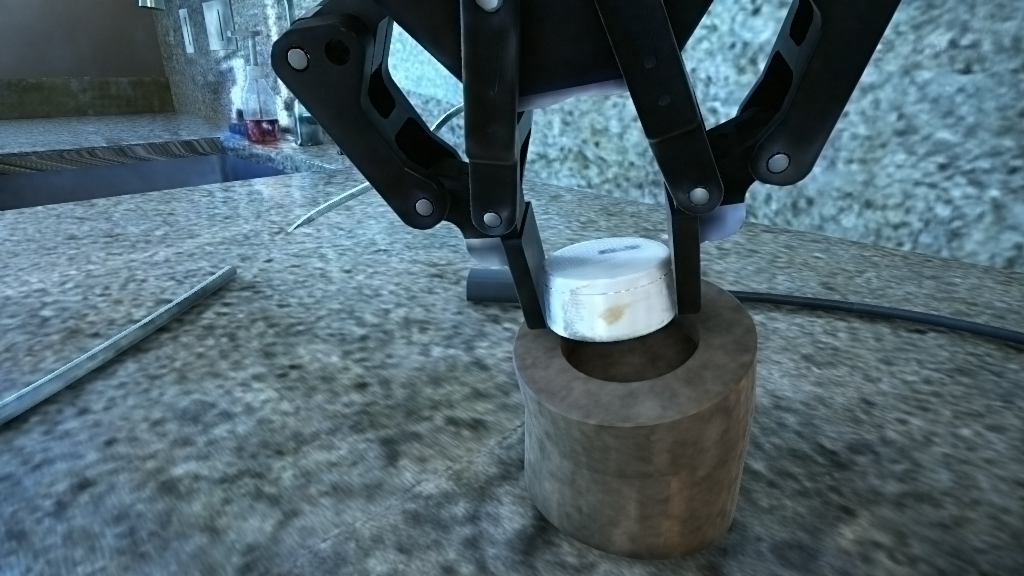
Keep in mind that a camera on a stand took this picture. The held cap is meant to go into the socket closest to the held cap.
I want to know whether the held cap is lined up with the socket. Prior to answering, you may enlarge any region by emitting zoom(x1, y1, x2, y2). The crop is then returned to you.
zoom(470, 170, 730, 430)
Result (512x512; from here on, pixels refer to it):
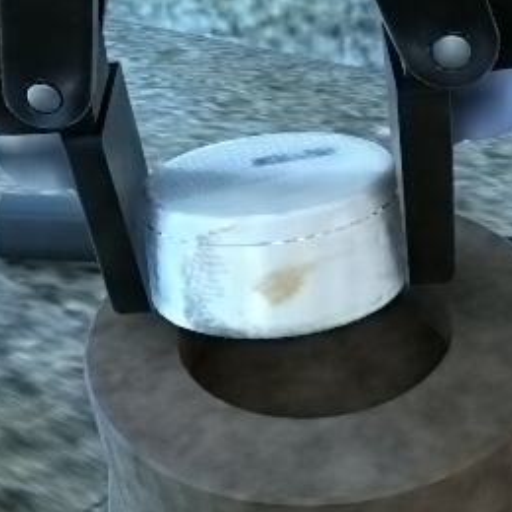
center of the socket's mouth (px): (311,321)
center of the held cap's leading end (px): (276,280)
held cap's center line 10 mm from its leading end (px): (270,223)
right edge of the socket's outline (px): (452,305)
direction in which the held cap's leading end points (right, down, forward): [0.17, 0.92, 0.35]
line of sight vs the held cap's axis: 66°
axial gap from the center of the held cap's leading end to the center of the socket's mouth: 5 mm
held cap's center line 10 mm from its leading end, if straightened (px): (269,230)
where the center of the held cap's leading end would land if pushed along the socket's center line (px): (280,303)
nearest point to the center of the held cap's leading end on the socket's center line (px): (308,298)
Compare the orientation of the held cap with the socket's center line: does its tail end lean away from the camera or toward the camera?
away
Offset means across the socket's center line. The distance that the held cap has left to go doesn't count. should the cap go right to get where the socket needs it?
yes
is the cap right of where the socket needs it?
no
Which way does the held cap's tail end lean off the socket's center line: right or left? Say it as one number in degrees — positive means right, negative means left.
1
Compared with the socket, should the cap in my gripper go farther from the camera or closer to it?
It should go closer to the camera.
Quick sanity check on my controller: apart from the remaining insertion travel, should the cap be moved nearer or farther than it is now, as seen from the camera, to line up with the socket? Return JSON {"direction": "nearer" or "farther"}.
{"direction": "nearer"}
